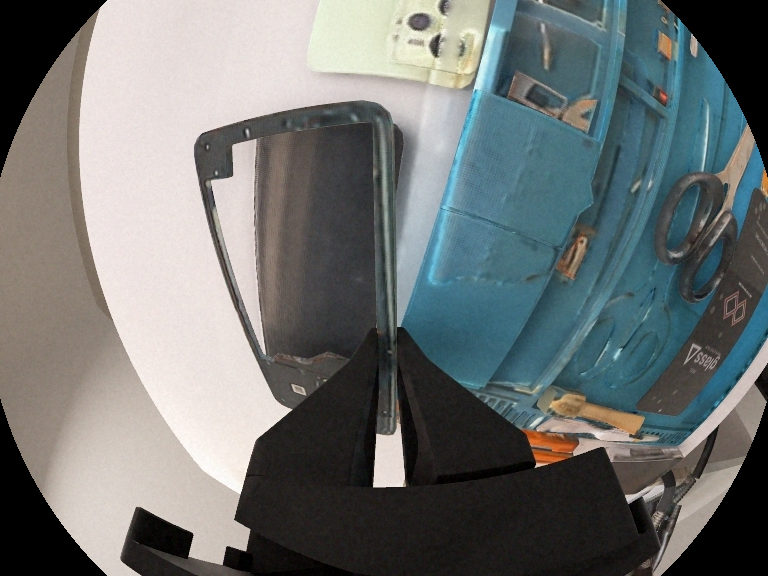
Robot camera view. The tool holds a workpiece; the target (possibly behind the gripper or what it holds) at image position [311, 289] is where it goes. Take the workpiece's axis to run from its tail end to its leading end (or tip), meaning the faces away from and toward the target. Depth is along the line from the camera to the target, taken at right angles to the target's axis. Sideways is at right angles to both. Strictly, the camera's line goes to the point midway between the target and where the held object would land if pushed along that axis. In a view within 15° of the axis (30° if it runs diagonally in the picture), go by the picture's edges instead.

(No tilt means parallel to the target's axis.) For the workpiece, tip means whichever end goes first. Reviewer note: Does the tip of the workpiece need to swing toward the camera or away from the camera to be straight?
The tip needs to swing 5° away from the camera.

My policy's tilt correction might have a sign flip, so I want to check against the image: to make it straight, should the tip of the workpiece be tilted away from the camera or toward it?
The tip should be tilted away from the camera.

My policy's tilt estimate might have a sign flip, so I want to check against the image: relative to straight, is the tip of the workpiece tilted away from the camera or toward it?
The tip is tilted toward the camera.

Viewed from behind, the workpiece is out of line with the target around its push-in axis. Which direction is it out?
Counterclockwise

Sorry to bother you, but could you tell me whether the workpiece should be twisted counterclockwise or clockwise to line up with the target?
Clockwise

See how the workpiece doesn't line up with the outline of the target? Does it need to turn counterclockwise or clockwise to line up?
clockwise

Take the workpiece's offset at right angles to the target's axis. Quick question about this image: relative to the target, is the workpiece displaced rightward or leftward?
It's displaced rightward.
